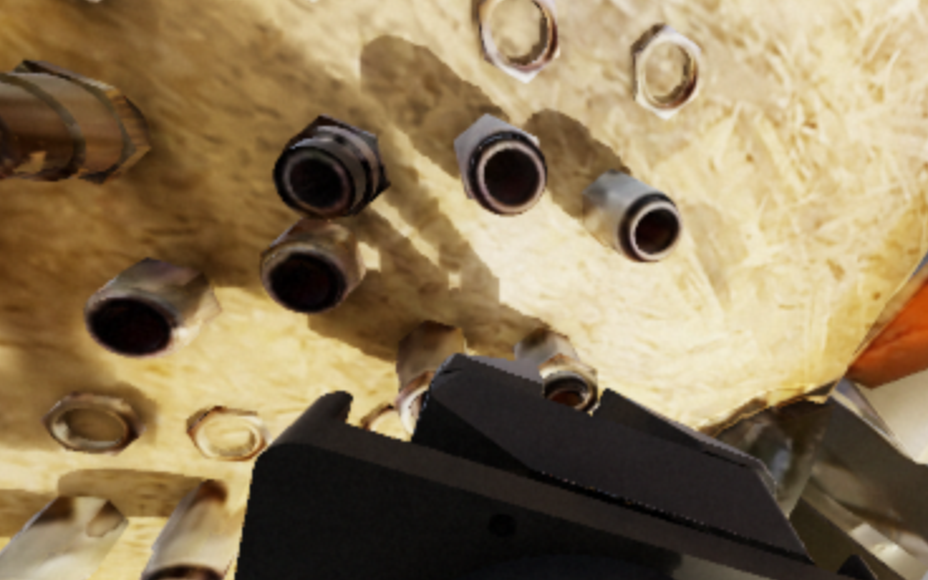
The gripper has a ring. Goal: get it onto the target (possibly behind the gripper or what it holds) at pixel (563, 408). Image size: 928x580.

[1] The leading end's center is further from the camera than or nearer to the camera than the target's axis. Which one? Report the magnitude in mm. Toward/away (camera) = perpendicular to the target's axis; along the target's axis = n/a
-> 11.8 mm nearer
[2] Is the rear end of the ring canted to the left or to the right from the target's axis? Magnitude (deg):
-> 14.0° left
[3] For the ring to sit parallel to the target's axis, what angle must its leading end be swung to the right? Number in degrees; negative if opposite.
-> -14.0
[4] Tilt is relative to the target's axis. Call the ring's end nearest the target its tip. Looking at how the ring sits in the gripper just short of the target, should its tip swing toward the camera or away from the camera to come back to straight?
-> Its tip should swing 6.4° toward the camera.
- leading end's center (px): (563, 387)
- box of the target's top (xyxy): [537, 385, 590, 429]
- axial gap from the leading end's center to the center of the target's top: 3.8 mm
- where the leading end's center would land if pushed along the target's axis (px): (561, 382)
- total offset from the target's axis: 12.2 mm
